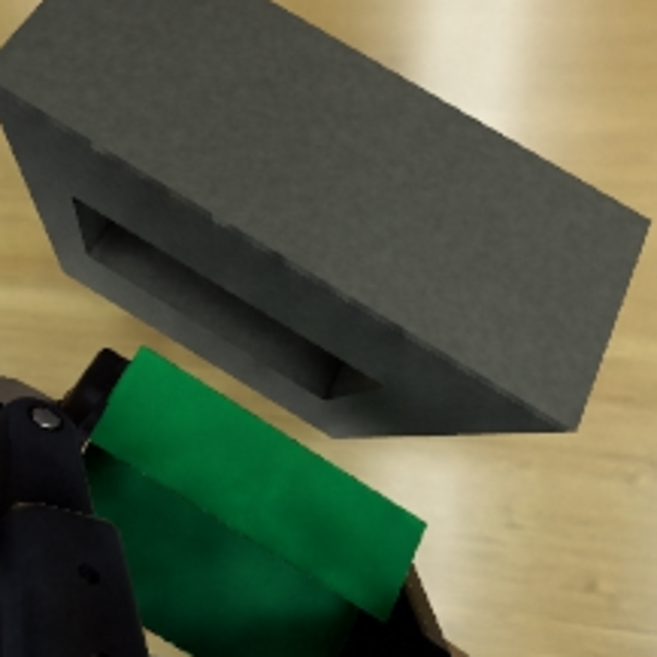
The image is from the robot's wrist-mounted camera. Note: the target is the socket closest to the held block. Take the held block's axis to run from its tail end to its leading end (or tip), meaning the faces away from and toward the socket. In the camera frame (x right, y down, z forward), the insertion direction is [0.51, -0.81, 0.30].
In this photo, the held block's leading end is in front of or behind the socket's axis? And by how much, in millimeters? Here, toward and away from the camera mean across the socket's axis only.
Unclear from this view: probably between 3.0 mm in front and 8.0 mm behind. A closer look or another angle would help.

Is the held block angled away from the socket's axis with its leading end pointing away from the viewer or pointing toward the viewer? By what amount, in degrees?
0°

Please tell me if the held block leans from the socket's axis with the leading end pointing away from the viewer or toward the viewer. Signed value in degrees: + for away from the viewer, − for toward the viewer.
0

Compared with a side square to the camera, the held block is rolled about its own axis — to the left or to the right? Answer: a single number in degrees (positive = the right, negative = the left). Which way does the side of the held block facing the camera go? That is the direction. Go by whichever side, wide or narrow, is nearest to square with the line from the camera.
15

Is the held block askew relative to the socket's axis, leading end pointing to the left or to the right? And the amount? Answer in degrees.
0°

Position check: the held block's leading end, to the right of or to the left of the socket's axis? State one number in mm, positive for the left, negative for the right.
-21.8

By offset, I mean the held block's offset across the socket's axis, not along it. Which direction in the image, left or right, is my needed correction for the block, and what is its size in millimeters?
Left, 21.8 mm

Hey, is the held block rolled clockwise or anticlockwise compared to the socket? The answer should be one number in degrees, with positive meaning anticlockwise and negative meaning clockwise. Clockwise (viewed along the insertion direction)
-5

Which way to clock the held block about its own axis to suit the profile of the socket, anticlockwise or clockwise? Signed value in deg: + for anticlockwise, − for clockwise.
5
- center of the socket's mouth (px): [213, 311]
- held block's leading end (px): [263, 433]
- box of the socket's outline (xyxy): [71, 195, 386, 401]
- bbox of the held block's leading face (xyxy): [131, 343, 430, 524]
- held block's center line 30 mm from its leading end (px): [190, 571]
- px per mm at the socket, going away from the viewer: 1.3
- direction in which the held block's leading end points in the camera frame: [0.50, -0.81, 0.30]
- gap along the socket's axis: 16.0 mm
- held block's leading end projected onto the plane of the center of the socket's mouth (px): [299, 367]
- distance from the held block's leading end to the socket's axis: 22.3 mm
